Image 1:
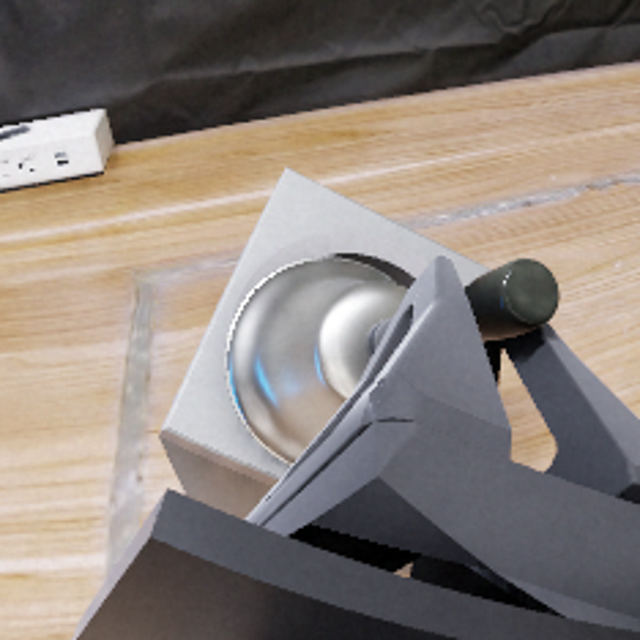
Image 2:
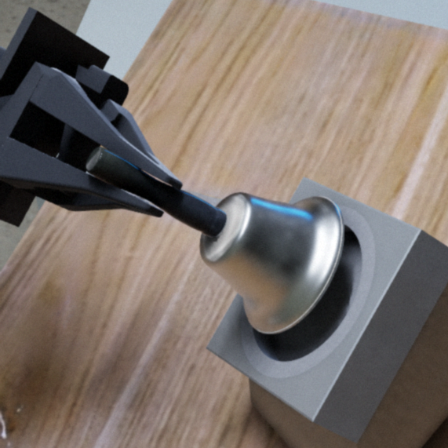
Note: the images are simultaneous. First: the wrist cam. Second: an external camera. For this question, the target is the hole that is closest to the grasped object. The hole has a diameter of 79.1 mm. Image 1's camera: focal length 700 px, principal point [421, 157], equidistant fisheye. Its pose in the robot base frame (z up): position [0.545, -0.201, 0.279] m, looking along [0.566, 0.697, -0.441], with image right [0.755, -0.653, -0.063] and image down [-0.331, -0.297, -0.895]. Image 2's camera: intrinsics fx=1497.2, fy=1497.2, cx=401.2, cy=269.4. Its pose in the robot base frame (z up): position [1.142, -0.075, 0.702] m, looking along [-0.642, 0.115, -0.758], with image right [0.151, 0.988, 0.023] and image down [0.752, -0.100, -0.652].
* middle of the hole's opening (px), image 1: [360, 353]
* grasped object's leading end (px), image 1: [335, 365]
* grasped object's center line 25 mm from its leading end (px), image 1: [358, 357]
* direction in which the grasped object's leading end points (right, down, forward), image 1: [-0.40, 0.38, 0.84]
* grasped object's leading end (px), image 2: [295, 265]
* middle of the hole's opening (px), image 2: [305, 290]
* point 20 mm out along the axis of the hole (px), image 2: [278, 274]
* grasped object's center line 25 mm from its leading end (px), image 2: [258, 245]
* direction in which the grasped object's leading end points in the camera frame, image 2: [0.72, 0.40, 0.57]
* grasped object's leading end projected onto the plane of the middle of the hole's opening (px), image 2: [304, 270]
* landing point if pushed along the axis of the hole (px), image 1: [330, 368]
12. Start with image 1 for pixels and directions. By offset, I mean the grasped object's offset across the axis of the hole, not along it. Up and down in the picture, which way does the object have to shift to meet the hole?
Up
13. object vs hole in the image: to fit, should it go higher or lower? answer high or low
high
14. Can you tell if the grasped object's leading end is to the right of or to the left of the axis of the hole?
left
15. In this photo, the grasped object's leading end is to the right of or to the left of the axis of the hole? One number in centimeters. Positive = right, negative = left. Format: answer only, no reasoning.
-1.11
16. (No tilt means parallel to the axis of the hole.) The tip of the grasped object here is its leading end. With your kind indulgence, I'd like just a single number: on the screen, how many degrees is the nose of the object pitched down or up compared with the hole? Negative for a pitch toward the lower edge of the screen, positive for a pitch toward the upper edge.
+5°
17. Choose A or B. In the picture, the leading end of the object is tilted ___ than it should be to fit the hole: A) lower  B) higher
B
